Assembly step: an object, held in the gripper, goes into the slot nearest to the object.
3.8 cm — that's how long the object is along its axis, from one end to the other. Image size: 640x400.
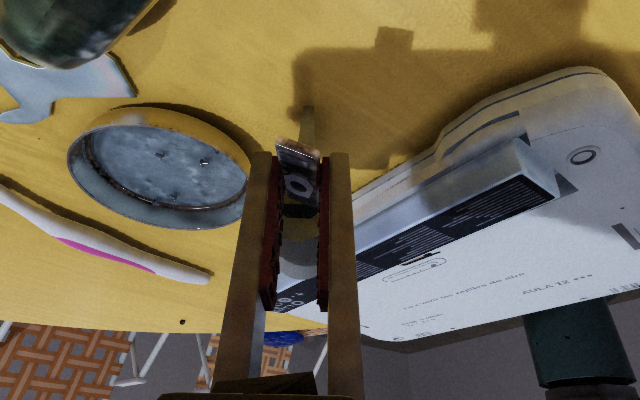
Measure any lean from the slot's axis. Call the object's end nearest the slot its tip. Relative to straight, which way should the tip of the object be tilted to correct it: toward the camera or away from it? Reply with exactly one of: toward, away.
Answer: toward

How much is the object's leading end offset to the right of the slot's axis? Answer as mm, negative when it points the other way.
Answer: 2

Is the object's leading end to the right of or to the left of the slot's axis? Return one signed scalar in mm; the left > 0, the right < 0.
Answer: -2

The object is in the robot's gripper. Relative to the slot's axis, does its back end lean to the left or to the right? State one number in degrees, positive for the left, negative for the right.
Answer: 1.3

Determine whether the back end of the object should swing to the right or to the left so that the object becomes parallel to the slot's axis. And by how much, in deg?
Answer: 1.3° right

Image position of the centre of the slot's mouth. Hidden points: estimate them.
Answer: (299, 211)

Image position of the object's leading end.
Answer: (303, 199)

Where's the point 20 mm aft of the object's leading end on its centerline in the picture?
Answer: (300, 175)

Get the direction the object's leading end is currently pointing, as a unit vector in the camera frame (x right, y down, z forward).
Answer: [0.00, 0.35, 0.94]

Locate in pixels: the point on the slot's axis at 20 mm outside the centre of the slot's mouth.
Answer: (296, 177)

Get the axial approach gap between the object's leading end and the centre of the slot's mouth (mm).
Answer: 8

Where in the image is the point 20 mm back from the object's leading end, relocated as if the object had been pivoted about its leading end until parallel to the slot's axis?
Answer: (301, 162)

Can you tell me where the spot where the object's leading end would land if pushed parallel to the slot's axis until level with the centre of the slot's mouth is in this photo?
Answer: (303, 211)
